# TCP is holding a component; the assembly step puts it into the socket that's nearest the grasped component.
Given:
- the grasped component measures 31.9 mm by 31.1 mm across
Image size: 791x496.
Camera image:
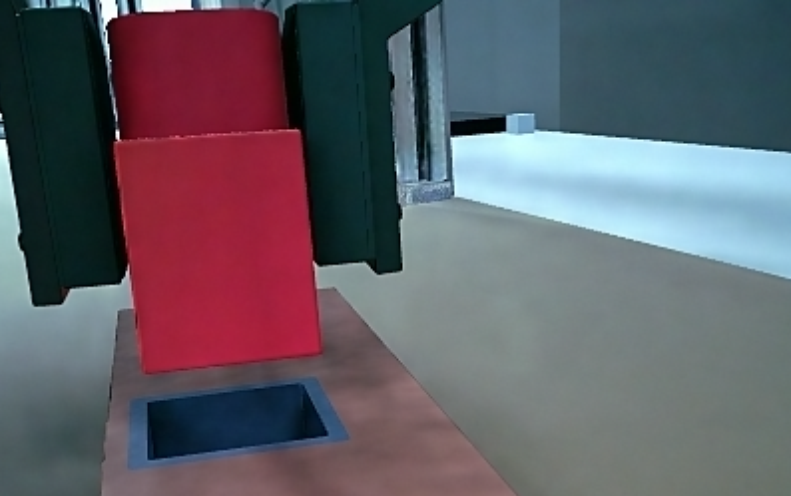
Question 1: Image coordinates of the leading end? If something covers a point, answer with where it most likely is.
(229, 352)
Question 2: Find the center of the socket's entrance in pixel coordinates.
(232, 417)
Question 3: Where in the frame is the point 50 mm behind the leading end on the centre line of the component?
(198, 76)
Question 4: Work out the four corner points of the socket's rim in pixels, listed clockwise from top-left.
(146, 402), (302, 382), (329, 435), (147, 460)
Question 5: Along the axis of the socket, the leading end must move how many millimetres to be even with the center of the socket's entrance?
13.1 mm
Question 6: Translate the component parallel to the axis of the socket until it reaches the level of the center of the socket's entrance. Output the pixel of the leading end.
(236, 418)
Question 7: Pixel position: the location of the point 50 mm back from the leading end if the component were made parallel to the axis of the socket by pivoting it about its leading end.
(197, 73)
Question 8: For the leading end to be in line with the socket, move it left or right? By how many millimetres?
Left, 0.7 mm
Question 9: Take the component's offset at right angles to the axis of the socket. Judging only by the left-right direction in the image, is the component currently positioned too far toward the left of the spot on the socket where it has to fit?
No
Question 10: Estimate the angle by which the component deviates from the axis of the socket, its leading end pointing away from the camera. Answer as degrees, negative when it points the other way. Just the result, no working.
-8
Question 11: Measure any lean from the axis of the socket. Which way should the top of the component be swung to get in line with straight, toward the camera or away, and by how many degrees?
Toward the camera, 8°
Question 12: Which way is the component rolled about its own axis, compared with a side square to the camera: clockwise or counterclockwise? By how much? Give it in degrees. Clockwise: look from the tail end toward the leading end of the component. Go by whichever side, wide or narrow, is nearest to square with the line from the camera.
Counterclockwise, 2 deg
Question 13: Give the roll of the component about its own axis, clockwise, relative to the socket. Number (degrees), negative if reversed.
0
